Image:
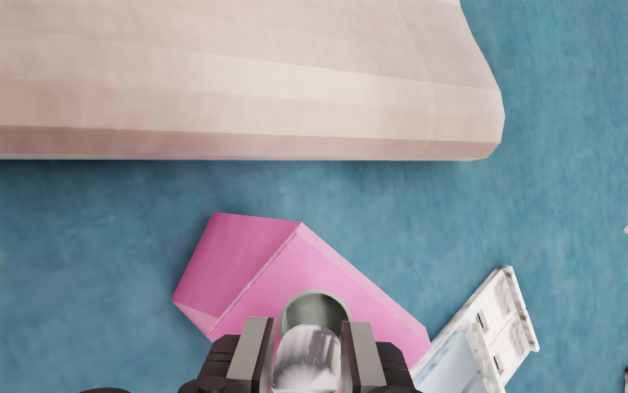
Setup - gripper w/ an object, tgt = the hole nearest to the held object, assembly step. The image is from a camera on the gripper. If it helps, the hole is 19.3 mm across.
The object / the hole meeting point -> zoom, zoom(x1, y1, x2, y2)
zoom(230, 243, 380, 393)
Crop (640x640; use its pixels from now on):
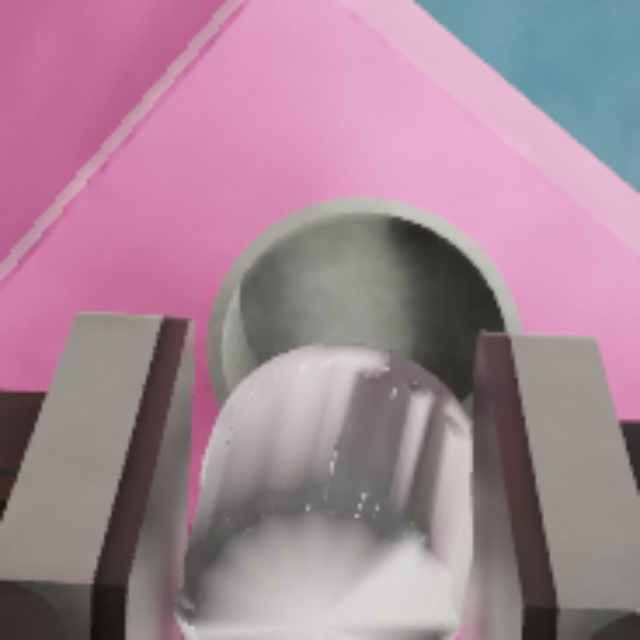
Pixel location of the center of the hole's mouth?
(364,352)
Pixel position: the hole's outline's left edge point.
(223,326)
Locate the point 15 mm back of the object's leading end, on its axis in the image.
(320,597)
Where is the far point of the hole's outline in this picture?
(340,488)
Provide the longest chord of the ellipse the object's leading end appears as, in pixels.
281 px
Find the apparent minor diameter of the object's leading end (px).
259 px
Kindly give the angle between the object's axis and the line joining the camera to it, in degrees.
26°
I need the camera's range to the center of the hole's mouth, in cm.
17.9 cm
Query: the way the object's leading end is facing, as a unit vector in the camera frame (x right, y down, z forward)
[0.09, -0.20, 0.98]
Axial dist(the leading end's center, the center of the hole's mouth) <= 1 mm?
no
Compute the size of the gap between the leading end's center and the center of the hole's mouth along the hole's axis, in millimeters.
17 mm
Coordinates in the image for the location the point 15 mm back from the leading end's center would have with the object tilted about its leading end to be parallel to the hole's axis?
(326,580)
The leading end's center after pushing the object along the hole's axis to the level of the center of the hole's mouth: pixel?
(363,375)
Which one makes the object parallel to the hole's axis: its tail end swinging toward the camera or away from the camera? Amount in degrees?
toward, 4°
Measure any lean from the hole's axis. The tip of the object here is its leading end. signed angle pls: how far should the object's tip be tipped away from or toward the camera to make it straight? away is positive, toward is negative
+4°
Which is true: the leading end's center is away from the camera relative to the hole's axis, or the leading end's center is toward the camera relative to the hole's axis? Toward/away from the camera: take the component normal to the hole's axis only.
away
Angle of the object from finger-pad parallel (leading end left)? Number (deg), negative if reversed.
-5
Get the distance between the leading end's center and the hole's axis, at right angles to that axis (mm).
2 mm
